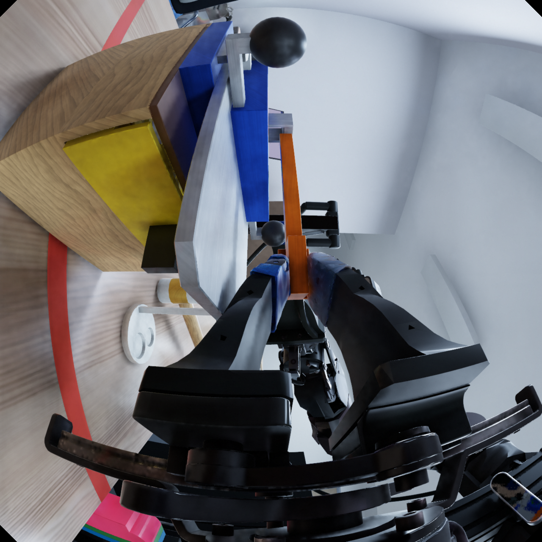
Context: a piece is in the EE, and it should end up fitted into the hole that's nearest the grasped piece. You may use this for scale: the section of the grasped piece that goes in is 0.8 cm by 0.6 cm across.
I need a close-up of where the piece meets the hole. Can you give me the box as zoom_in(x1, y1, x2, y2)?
zoom_in(240, 90, 340, 190)
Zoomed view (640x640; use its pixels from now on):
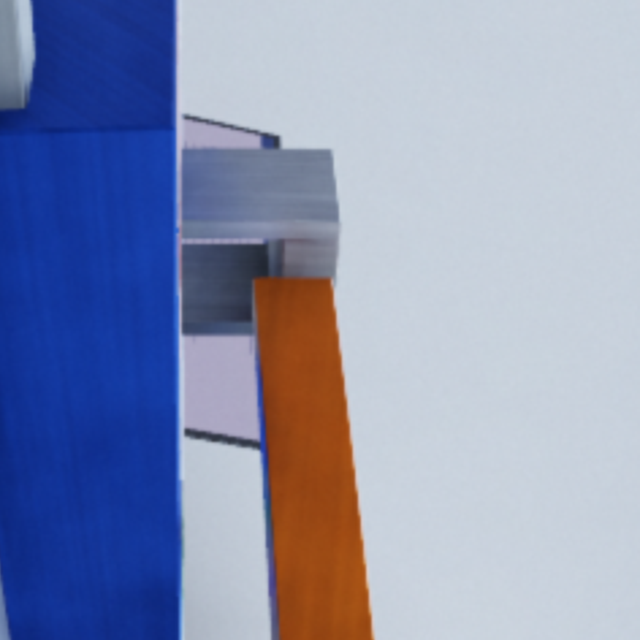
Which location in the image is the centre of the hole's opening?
(219, 279)
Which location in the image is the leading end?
(292, 291)
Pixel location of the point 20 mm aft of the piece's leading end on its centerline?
(303, 440)
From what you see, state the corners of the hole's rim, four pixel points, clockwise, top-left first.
(163, 242), (276, 242), (273, 315), (164, 314)
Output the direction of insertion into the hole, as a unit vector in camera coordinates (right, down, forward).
[-0.01, -0.93, 0.37]
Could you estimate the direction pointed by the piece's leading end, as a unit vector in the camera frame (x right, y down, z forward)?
[-0.03, -0.97, 0.23]
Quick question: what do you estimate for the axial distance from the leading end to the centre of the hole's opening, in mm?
3.4
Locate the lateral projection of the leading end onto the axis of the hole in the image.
(219, 299)
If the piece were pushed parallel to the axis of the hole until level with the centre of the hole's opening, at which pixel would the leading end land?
(290, 271)
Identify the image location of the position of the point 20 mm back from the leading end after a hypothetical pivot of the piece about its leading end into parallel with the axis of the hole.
(300, 420)
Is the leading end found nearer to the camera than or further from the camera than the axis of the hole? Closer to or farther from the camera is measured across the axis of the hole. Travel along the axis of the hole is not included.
Nearer
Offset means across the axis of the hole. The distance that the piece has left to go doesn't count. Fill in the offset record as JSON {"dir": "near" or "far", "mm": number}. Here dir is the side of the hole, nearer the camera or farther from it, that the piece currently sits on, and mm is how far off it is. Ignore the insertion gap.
{"dir": "near", "mm": 0.6}
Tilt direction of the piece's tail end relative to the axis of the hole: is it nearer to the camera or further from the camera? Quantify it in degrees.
8° further
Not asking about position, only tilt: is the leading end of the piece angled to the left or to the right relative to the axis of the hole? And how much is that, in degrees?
1° left
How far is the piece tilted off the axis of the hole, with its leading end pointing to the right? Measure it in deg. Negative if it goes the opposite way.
-1
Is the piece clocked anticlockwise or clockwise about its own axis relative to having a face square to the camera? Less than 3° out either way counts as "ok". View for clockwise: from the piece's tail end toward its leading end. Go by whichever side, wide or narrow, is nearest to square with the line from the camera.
Clockwise
